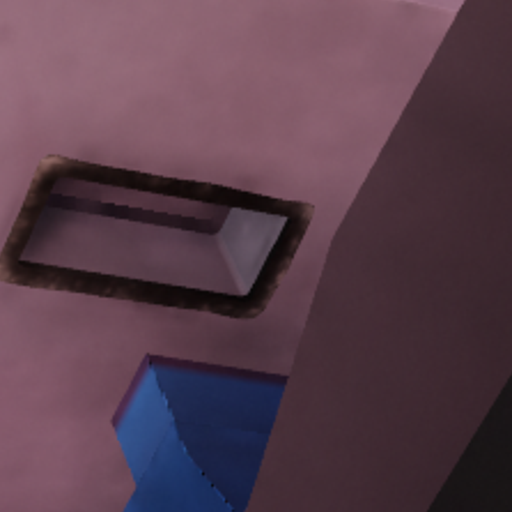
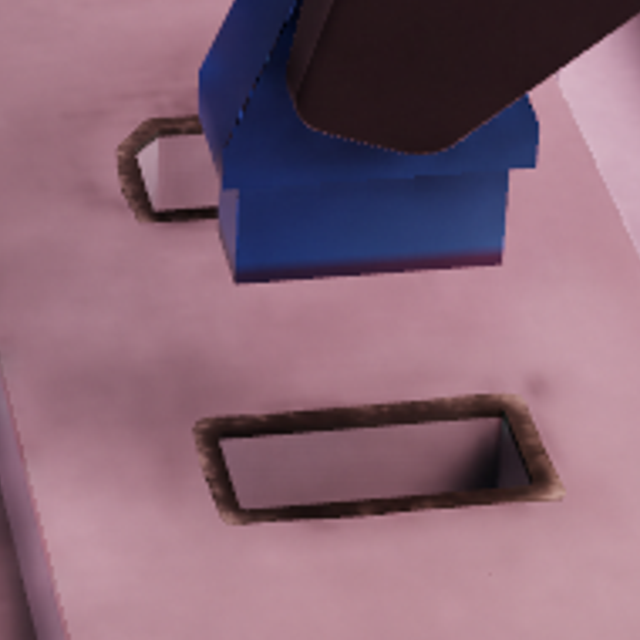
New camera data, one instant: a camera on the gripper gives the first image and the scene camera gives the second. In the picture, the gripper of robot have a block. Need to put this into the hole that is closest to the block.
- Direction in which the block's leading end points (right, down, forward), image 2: [0.00, 0.86, 0.50]
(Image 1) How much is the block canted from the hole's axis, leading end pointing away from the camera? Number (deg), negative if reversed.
0
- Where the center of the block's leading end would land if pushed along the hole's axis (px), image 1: [171, 255]
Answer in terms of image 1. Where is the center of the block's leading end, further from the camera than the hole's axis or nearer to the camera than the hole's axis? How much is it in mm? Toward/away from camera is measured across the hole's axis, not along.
Further, 2.0 mm
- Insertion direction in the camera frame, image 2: [0.00, 0.86, 0.51]
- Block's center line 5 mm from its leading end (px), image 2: [362, 185]
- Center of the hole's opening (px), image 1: [156, 241]
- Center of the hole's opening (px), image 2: [374, 458]
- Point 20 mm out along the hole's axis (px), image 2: [390, 222]
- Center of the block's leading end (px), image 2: [359, 247]
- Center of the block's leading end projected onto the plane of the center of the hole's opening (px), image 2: [346, 451]
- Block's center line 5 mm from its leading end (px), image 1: [259, 452]
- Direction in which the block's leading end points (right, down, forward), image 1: [-0.25, -0.56, 0.79]
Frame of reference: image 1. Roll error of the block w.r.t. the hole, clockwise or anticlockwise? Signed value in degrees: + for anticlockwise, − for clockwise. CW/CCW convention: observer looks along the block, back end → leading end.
-1
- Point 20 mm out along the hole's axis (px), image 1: [234, 414]
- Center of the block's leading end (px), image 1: [238, 404]
